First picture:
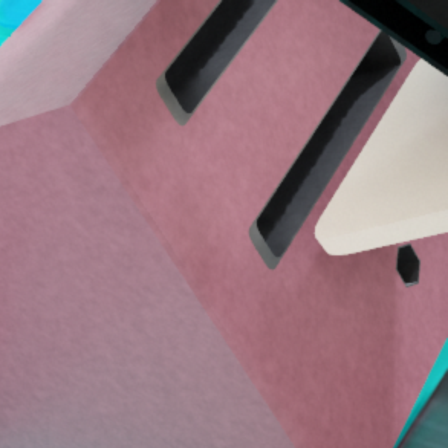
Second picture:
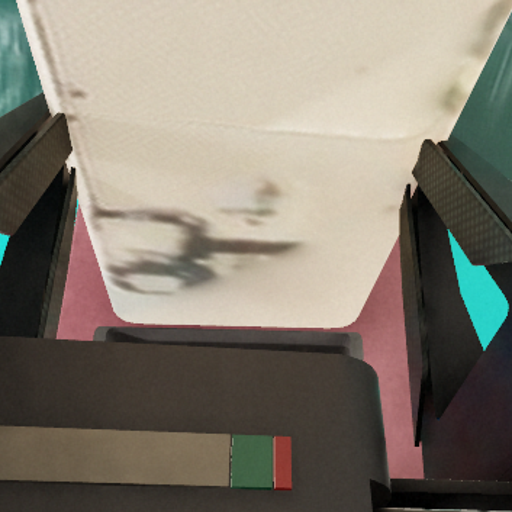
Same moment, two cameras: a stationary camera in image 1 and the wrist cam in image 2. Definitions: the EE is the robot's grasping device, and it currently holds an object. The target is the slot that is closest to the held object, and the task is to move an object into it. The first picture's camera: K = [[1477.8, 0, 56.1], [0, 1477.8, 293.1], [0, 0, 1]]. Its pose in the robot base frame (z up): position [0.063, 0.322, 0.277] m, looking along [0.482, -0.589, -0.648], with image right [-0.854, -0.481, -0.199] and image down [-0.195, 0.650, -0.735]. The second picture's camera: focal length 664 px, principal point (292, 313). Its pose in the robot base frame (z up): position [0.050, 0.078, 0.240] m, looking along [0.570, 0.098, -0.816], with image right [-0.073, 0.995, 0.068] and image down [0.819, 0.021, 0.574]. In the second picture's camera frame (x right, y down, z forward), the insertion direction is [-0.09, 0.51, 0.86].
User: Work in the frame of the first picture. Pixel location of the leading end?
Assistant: (372, 150)

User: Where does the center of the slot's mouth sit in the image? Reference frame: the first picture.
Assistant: (334, 136)

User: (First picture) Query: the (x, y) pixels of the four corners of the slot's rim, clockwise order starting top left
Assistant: (383, 26), (402, 61), (277, 261), (254, 223)

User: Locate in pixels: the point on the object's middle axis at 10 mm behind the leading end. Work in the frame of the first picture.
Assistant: (410, 138)

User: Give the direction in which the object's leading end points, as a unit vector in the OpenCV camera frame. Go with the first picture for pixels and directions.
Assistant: [-0.64, 0.16, 0.75]

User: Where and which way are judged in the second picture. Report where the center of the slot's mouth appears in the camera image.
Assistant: (230, 344)

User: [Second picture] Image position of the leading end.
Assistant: (237, 318)

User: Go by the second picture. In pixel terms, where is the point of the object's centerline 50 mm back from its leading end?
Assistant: (247, 223)

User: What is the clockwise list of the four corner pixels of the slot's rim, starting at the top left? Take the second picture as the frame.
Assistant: (106, 327), (350, 333), (352, 362), (102, 357)

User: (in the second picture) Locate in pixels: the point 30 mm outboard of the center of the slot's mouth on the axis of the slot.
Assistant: (232, 292)

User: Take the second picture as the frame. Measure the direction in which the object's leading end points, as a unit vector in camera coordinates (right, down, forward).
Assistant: [-0.12, 0.45, 0.89]

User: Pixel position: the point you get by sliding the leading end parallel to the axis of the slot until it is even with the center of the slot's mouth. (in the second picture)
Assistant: (237, 332)

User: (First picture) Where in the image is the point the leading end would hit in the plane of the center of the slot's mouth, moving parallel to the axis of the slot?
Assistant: (339, 157)

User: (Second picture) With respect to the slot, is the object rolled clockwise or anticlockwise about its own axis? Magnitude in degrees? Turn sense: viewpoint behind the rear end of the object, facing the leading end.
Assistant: Anticlockwise, 0.8°

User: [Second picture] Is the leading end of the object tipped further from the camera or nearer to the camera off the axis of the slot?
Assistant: Further

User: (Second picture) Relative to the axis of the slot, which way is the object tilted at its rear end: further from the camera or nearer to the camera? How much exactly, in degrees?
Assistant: Nearer, 3.9°

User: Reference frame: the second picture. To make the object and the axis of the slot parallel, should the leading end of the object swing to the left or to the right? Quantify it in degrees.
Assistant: Right, 1.4°

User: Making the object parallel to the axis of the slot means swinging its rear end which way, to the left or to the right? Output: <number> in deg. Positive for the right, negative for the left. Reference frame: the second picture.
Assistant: -1.4

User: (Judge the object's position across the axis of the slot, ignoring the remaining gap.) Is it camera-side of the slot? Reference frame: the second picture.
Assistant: No.

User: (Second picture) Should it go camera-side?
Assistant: Yes.

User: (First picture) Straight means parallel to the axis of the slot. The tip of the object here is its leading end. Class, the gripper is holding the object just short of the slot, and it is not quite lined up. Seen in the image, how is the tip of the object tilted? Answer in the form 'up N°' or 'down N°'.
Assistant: down 2.8°

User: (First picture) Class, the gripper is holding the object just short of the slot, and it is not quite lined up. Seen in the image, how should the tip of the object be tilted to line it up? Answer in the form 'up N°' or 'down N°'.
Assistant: up 2.8°
